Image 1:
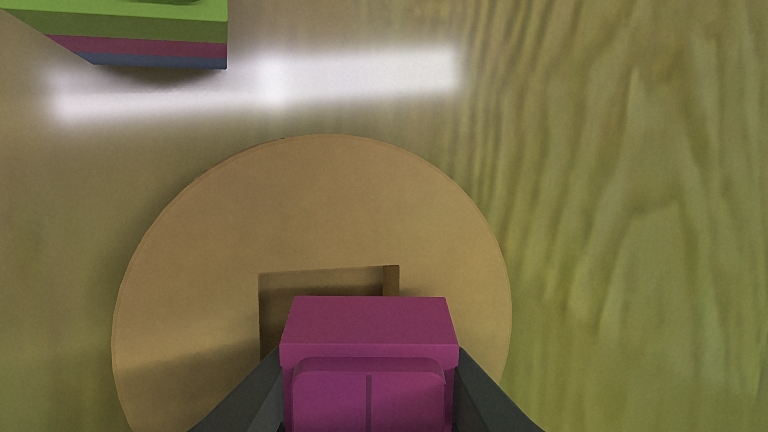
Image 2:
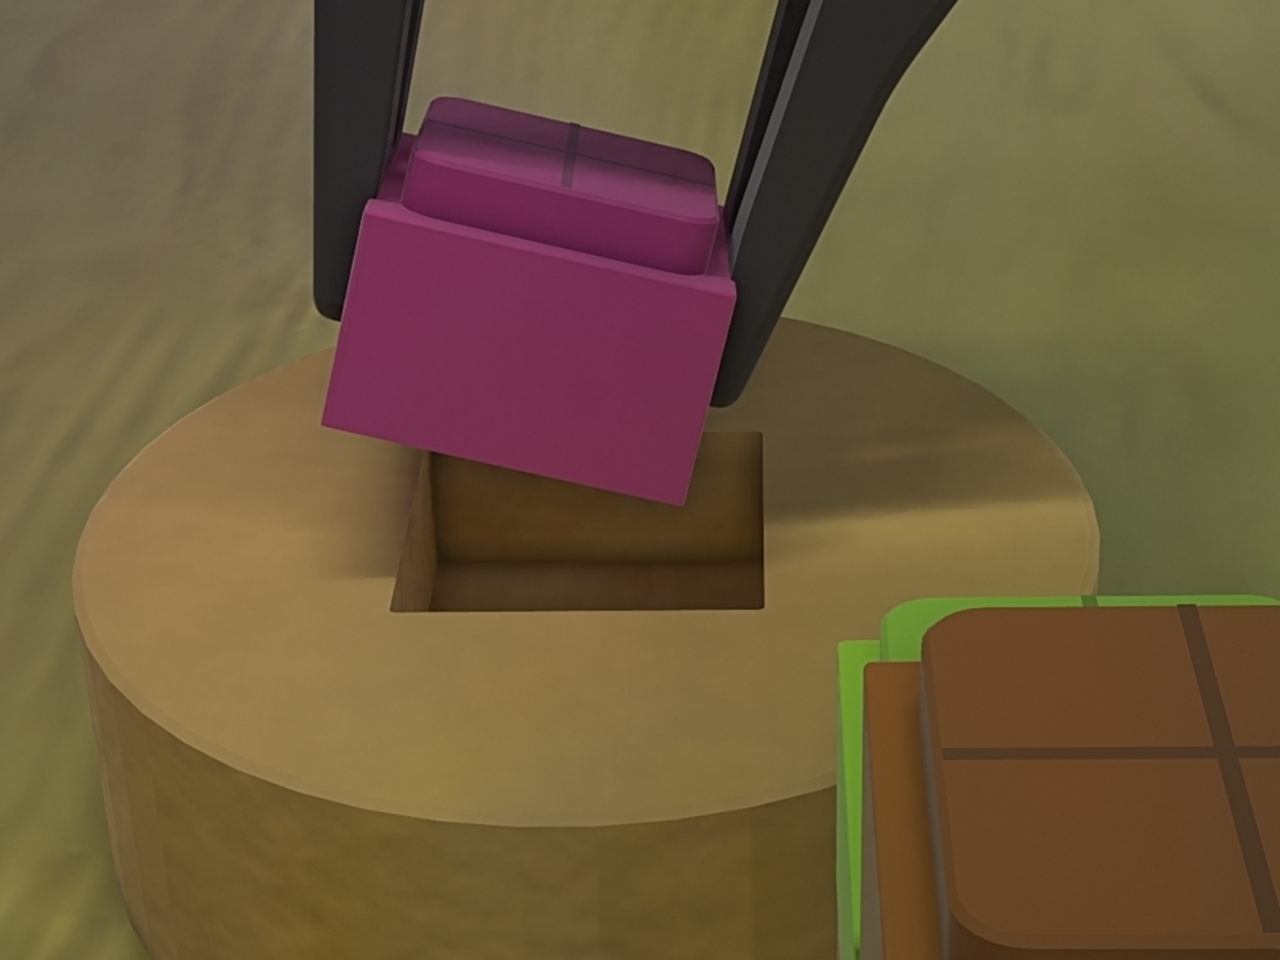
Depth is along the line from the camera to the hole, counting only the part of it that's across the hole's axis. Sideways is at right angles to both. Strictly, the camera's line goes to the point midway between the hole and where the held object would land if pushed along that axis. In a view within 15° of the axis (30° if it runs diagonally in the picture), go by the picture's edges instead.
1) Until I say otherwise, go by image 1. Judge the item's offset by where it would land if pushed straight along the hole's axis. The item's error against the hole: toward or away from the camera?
Away

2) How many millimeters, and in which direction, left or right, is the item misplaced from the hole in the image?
4.3 mm, right

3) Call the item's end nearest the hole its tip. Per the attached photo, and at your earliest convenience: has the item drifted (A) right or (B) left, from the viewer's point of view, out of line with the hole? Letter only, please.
A

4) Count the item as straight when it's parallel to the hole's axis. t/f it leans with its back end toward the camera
false

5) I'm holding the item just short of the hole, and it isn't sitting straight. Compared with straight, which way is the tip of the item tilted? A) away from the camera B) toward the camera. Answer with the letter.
B

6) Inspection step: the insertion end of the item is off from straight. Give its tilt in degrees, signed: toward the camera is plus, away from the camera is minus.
2°

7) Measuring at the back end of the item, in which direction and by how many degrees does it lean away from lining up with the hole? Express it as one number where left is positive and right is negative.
+18°
